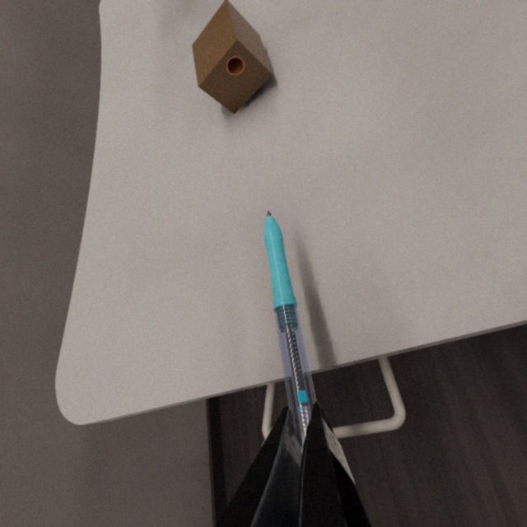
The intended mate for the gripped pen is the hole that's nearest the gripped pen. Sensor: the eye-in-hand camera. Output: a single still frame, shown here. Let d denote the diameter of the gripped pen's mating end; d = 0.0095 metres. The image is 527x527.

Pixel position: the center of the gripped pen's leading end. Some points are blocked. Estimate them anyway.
(268,210)
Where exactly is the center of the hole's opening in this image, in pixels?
(235,66)
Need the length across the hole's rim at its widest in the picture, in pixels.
16 px
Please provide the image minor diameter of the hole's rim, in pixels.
16 px
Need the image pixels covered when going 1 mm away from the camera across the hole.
1.4
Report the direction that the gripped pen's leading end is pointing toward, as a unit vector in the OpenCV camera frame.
[-0.13, -0.86, 0.49]
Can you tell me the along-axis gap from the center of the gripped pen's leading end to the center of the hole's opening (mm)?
141.2 mm
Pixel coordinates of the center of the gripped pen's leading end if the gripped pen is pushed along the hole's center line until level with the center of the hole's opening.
(230,54)
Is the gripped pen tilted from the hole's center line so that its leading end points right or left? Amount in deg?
right, 2.8 deg
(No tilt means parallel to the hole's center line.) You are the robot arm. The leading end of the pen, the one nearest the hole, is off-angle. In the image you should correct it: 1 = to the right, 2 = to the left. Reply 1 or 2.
2
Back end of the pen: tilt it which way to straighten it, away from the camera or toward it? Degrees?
Away from the camera, 3.8°
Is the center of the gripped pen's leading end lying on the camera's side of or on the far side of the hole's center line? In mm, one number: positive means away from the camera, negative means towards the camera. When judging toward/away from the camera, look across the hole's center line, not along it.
-9.1
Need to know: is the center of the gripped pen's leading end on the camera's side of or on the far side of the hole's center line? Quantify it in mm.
camera's side, 9.1 mm
